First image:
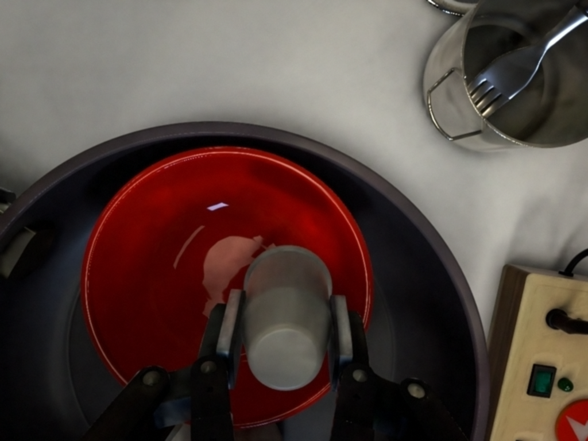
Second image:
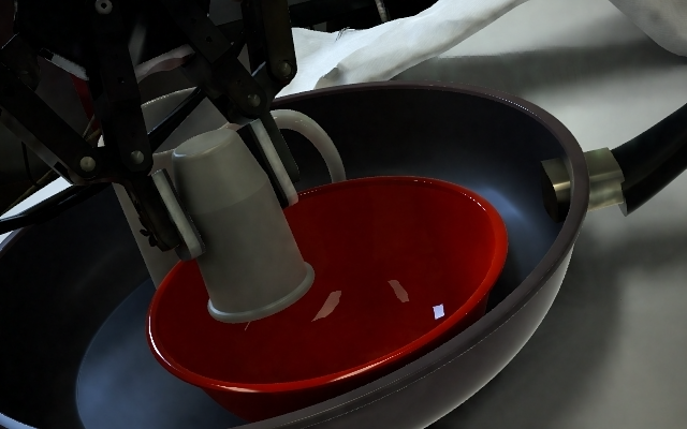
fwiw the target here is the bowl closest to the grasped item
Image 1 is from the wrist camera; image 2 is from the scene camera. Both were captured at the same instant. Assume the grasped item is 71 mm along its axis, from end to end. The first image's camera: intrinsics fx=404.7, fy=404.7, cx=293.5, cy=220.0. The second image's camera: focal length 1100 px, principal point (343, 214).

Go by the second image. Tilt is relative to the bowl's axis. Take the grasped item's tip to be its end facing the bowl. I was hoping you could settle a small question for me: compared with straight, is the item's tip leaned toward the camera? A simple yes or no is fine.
Yes
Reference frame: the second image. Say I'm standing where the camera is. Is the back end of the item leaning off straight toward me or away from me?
Away
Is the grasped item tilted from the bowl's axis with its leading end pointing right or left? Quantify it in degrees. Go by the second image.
2 deg right
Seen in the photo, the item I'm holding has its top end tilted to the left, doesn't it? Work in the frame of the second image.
Yes
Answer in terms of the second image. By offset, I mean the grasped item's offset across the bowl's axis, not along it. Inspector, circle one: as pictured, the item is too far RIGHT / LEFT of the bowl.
Left
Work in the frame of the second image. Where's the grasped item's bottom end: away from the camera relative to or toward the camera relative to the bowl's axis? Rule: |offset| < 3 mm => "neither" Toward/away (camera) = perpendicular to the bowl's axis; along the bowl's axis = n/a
Toward
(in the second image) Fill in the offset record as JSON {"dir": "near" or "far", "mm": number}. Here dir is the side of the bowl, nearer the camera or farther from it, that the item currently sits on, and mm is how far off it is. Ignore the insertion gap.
{"dir": "near", "mm": 20}
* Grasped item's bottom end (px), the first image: (288, 286)
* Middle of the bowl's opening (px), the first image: (227, 293)
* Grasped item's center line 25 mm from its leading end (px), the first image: (287, 306)
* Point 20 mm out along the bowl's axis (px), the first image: (222, 305)
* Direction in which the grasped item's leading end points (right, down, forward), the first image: [0.00, -0.22, 0.98]
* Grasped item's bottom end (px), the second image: (263, 294)
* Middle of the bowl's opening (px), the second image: (322, 269)
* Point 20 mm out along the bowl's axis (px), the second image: (310, 230)
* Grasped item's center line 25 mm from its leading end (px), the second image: (242, 242)
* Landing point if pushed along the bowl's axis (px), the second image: (269, 312)
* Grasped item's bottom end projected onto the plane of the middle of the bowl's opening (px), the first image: (287, 281)
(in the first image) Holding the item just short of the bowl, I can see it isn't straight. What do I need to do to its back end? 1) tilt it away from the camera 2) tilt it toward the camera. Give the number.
2
